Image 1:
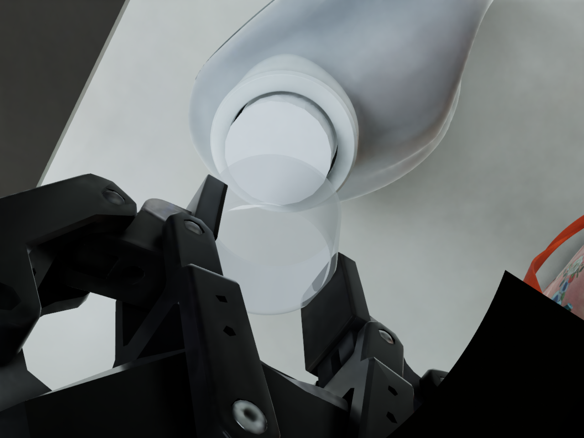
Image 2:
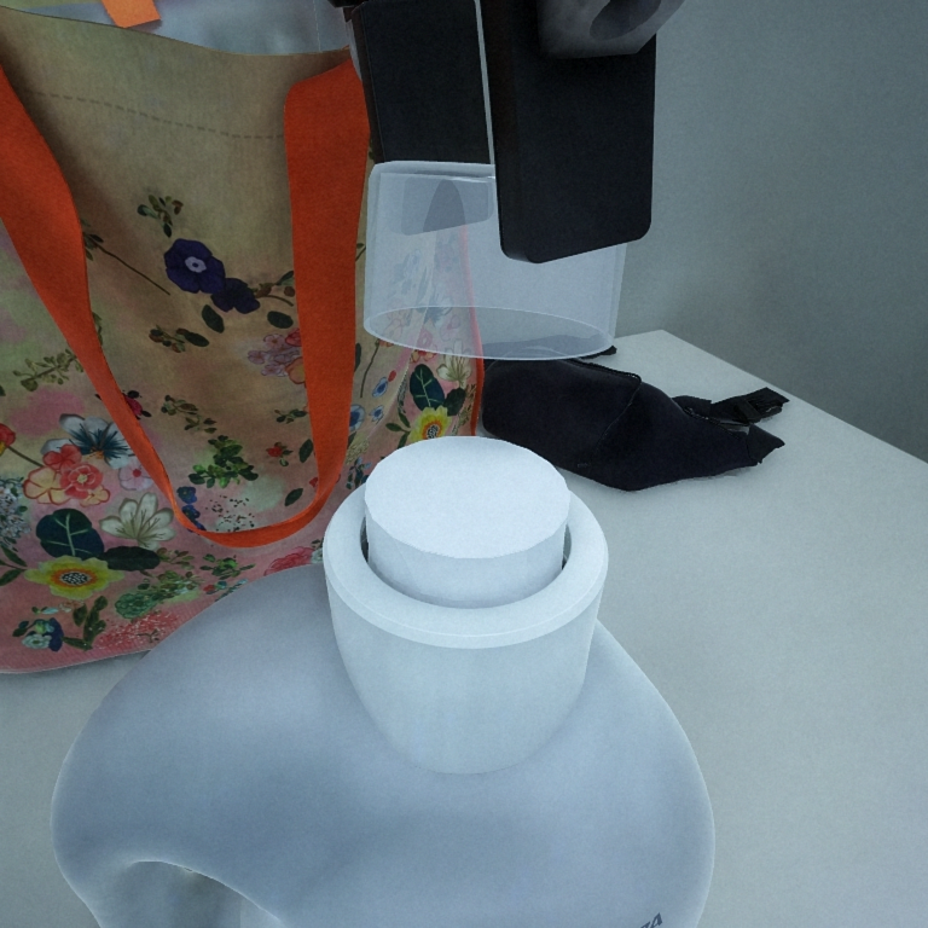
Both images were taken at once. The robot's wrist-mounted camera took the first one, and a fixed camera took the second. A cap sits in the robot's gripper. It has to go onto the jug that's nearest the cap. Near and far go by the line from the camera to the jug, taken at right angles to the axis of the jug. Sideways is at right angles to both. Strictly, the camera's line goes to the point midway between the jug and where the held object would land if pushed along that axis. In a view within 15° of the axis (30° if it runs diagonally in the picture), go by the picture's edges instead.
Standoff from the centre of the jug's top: 27.8 mm

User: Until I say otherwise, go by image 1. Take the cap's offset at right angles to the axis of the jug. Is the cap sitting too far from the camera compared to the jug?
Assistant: Yes
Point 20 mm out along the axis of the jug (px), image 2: (472, 396)
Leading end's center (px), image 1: (273, 214)

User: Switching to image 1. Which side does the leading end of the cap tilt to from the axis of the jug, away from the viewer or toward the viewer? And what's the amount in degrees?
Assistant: 7° toward
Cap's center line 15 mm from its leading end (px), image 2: (494, 244)
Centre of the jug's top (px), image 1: (277, 155)
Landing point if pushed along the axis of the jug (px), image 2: (480, 454)
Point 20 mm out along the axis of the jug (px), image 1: (266, 172)
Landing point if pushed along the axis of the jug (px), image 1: (286, 185)

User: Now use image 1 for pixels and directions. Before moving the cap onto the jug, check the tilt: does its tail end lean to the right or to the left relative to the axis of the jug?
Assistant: Right

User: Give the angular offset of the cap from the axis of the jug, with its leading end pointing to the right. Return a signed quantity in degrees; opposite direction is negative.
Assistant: -8
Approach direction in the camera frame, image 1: [0.16, -0.40, 0.90]
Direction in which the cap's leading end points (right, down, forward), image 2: [-0.06, 0.91, 0.40]
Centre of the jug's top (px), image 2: (467, 487)

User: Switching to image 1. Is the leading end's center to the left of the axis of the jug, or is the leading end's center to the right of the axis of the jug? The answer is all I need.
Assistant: Right

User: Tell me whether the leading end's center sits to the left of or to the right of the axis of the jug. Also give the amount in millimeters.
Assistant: 8.4 mm right
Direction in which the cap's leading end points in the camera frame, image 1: [0.09, -0.55, 0.83]
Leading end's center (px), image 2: (488, 329)

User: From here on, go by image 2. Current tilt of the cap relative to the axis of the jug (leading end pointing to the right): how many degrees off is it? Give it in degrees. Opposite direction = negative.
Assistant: -1
